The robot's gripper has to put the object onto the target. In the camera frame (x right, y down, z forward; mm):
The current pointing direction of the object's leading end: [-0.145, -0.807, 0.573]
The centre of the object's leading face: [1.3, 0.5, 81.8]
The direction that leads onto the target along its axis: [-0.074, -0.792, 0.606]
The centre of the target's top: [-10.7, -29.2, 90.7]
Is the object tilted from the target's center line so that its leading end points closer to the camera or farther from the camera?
Closer
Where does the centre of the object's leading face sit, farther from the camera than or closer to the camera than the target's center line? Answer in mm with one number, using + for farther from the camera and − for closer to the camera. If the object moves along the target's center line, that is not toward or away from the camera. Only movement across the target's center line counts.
+11.0
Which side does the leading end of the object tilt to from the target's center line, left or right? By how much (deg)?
4° left
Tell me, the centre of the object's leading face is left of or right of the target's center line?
Right
